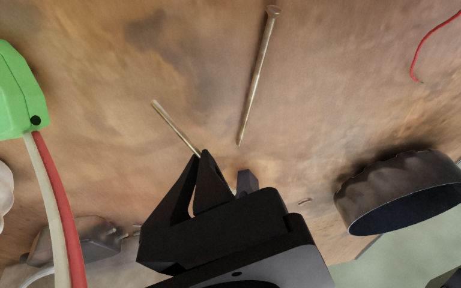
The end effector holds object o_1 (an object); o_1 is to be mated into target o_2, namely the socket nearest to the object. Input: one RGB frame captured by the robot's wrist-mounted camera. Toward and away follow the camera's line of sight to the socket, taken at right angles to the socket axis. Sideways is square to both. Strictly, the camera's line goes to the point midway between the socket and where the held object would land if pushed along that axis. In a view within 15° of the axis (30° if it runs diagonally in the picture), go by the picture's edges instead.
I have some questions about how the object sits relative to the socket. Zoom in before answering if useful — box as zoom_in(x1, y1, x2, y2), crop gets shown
zoom_in(180, 140, 280, 240)
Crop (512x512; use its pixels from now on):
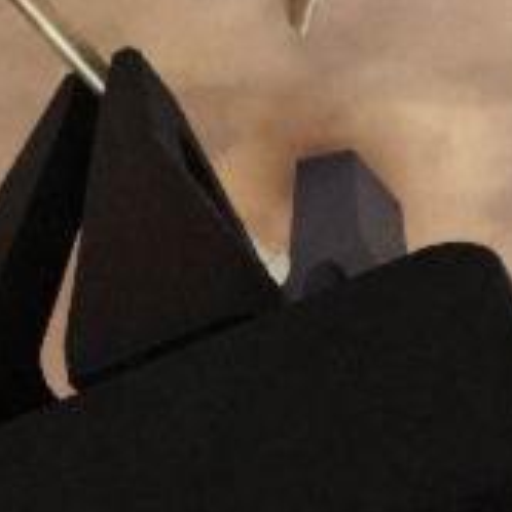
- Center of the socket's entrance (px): [324, 284]
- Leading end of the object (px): [270, 269]
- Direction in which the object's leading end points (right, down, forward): [0.38, 0.57, 0.73]
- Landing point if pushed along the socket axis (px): [294, 289]
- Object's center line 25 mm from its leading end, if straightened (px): [207, 216]

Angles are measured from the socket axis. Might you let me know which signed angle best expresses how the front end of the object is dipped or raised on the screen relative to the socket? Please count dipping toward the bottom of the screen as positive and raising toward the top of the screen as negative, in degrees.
+5°

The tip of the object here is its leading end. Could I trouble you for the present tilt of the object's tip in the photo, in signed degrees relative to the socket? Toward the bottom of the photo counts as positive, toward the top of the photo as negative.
+5°

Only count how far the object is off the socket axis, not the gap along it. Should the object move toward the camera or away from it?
toward

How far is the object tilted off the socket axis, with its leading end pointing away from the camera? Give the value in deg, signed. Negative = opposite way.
0
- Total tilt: 5 degrees
